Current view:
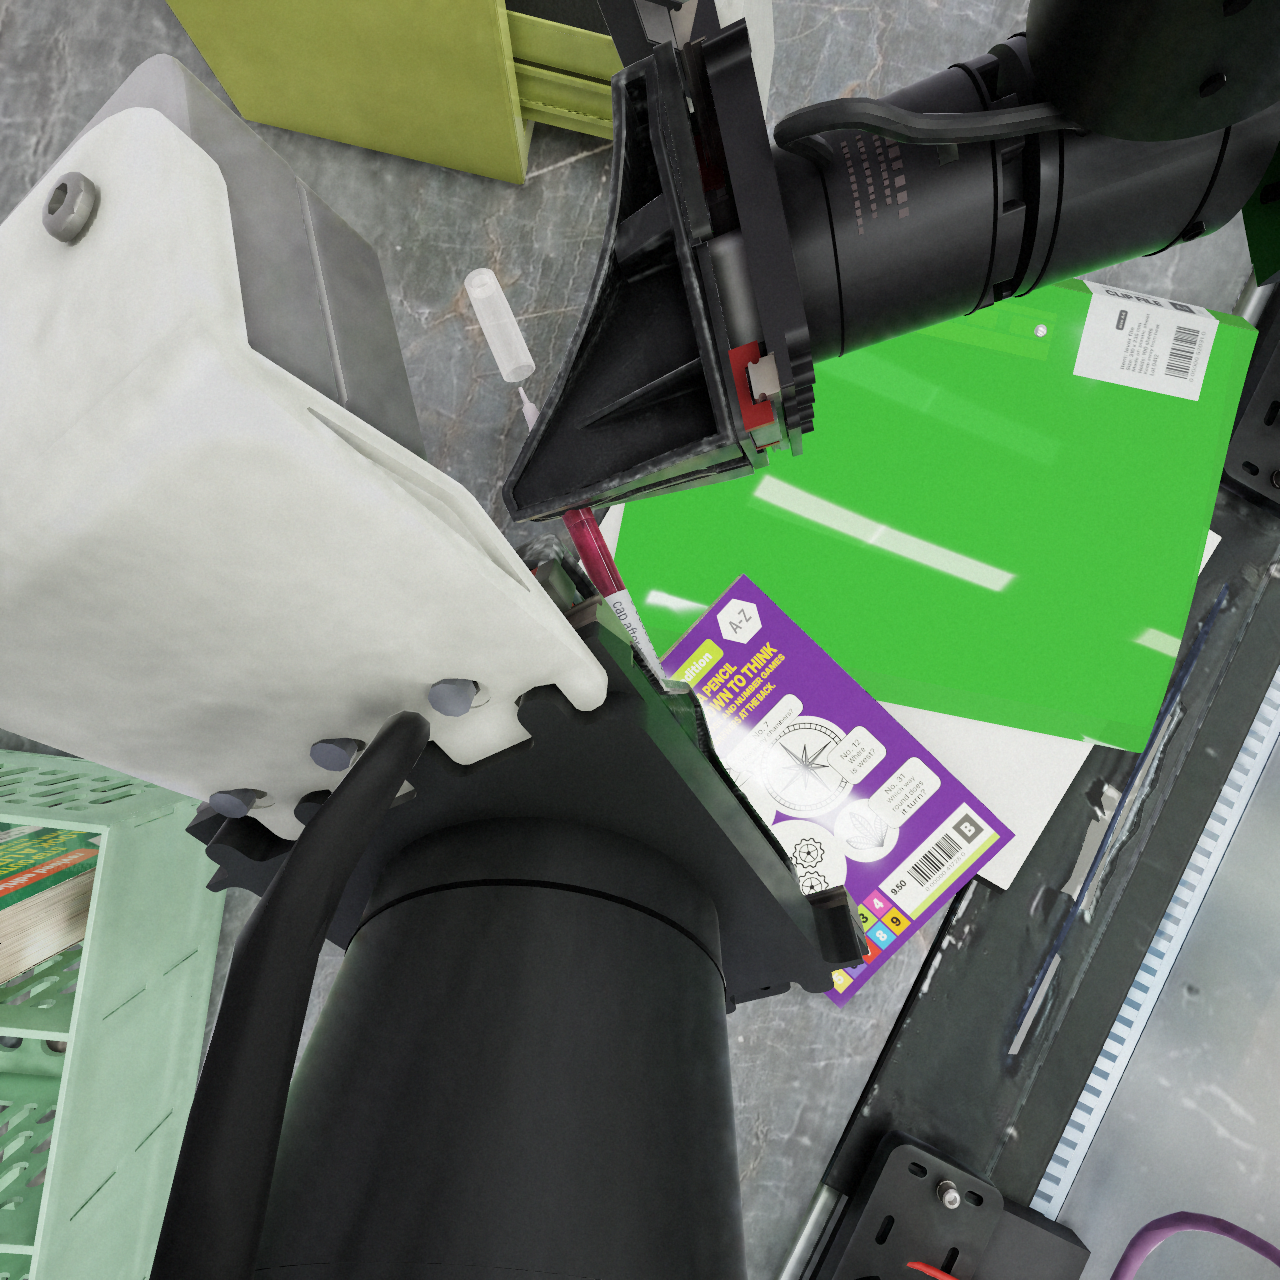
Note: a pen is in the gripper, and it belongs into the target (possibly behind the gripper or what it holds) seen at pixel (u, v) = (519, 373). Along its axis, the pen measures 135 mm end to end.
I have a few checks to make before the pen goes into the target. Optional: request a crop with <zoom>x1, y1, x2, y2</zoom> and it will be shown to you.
<zoom>470, 340, 570, 440</zoom>
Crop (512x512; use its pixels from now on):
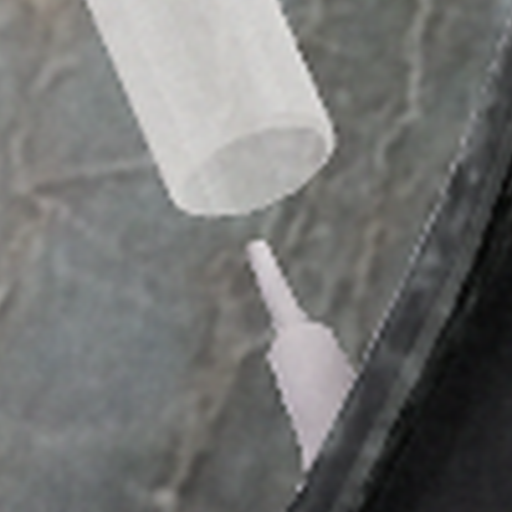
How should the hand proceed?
It's lined up and straight, so push it straight in.
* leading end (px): (255,246)
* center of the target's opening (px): (255,170)
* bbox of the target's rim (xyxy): [182, 124, 326, 214]
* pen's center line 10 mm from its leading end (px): (318,384)
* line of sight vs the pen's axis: 65 degrees
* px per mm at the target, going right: 15.4
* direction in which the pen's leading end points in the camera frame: [-0.41, -0.91, 0.02]
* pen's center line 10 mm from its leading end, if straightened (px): (316,386)
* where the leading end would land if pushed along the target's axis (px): (231,188)
